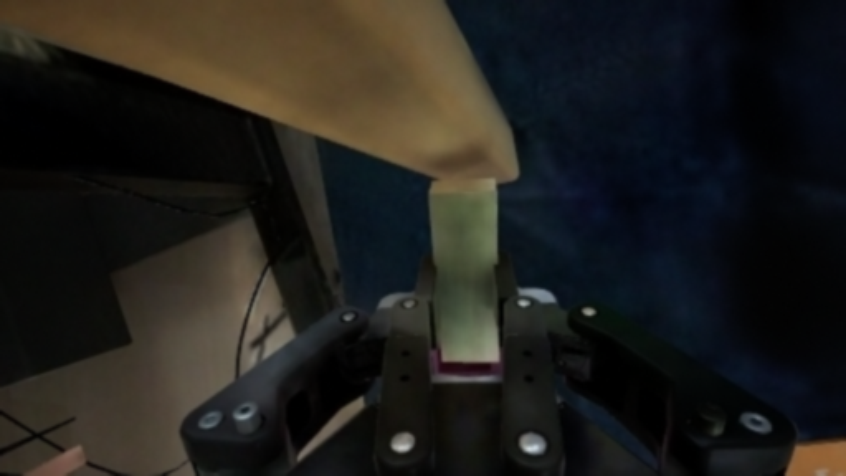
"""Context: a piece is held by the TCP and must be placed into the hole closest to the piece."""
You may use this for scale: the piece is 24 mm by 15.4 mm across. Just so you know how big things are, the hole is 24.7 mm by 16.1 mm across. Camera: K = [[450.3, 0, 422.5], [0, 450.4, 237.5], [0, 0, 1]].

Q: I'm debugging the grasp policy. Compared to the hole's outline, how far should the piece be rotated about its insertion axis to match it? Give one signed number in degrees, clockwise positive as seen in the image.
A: -5°

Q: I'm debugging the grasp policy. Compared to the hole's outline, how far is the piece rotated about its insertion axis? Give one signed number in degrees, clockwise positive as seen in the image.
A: 5°

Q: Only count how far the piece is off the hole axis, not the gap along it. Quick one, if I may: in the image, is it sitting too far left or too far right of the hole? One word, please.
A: right

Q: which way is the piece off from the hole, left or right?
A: right

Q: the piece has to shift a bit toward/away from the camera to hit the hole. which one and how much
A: away, 2.8 mm
